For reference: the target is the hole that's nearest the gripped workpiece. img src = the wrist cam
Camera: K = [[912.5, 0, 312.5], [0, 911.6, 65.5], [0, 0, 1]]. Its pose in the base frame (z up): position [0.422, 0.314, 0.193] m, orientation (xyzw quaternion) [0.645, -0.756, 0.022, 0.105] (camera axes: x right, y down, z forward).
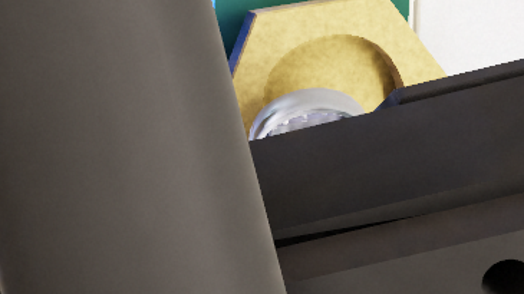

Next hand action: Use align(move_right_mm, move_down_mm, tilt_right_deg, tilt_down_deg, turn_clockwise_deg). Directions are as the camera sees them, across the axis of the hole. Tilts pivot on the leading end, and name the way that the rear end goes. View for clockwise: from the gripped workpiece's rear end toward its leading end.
align(6.4, -6.6, 7, -9, 0)

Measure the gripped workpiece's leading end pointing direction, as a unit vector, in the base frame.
[0.14, -0.15, -0.98]

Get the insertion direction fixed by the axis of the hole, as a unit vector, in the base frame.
[0.00, 0.00, -1.00]

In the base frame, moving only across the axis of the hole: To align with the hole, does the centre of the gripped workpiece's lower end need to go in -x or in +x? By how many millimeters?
+x, 6 mm
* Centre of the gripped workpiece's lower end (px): (314, 156)
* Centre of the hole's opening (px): (337, 115)
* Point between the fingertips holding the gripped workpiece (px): (316, 163)
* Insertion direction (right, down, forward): [-0.19, -0.10, 0.98]
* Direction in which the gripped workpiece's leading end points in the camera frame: [-0.06, -0.26, 0.96]
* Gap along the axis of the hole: 8 mm
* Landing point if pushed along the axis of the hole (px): (306, 148)
